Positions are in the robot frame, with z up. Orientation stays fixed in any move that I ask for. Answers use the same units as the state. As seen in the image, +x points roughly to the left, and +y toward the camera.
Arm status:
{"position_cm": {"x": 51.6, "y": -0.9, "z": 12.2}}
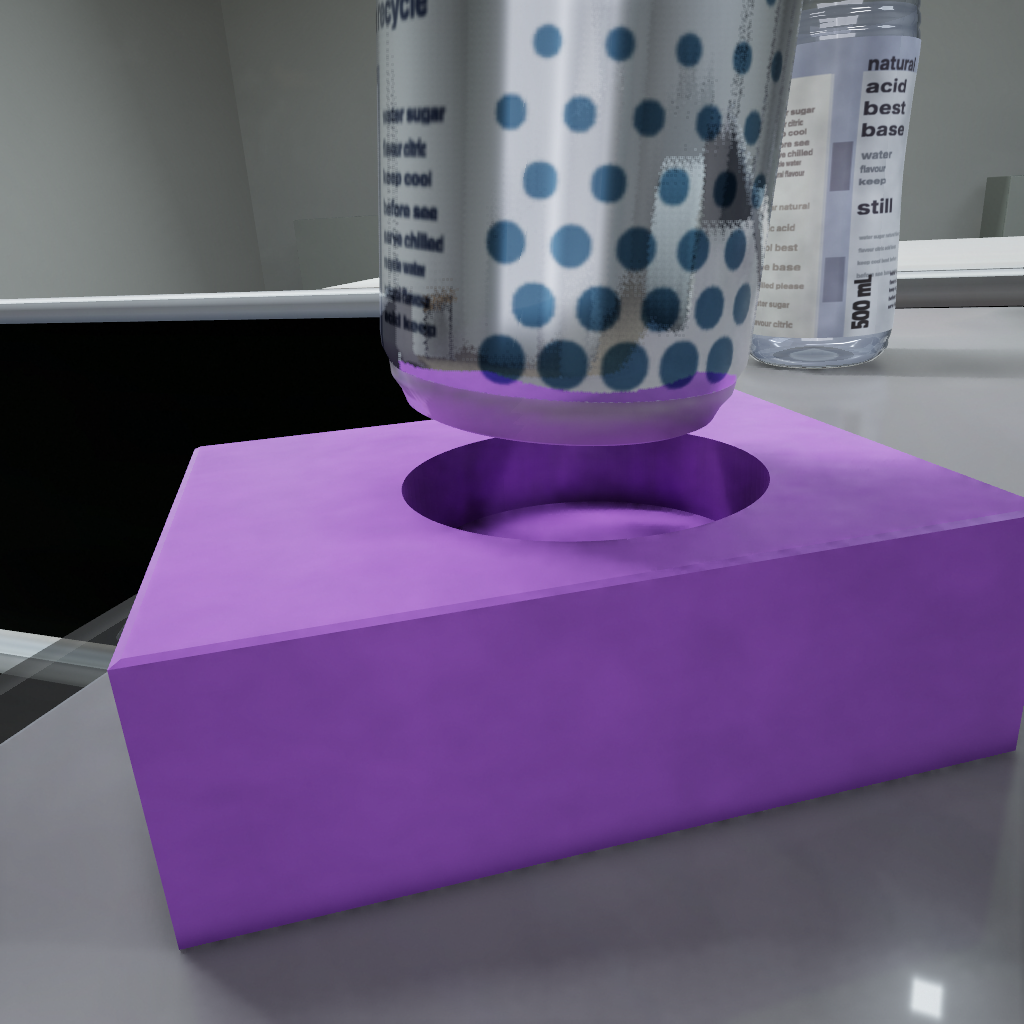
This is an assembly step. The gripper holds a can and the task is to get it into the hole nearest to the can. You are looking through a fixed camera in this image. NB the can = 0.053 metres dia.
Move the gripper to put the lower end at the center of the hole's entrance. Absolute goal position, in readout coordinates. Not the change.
{"x": 51.3, "y": -0.8, "z": 11.1}
